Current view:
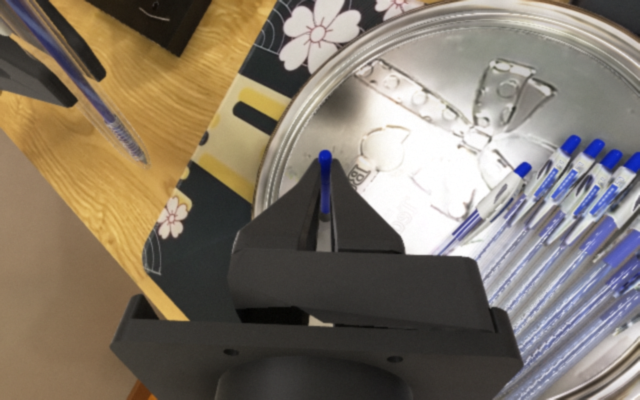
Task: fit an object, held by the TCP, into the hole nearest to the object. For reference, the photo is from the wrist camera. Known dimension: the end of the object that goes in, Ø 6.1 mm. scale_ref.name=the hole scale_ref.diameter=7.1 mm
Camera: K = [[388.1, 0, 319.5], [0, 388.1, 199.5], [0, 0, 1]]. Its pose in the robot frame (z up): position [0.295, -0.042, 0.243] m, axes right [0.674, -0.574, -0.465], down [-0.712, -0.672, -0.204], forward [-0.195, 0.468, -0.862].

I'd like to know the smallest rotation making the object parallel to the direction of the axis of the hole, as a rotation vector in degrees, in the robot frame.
[-2, 12, 2]
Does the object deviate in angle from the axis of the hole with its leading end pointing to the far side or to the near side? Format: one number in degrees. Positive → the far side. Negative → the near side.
10
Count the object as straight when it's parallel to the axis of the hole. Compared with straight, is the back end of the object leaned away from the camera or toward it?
Toward the camera
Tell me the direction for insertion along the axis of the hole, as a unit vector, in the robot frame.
[-0.65, 0.06, -0.76]
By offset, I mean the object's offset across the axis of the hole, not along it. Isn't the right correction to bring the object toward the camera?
Yes
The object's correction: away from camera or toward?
Toward the camera.
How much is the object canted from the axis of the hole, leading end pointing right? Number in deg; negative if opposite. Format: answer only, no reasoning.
6
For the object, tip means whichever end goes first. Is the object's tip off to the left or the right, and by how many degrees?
The right, 6°
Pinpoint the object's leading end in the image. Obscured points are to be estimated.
(326, 209)
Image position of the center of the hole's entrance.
(325, 217)
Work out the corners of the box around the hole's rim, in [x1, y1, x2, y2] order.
[319, 211, 331, 222]
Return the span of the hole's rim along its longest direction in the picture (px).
12
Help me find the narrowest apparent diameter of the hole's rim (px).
10
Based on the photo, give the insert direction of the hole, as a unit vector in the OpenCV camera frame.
[-0.12, 0.58, 0.81]
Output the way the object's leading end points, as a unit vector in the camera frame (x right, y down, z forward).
[0.02, 0.45, 0.89]
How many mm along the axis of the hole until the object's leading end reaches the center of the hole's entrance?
5.4 mm
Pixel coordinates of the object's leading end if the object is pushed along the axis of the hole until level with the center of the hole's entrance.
(324, 214)
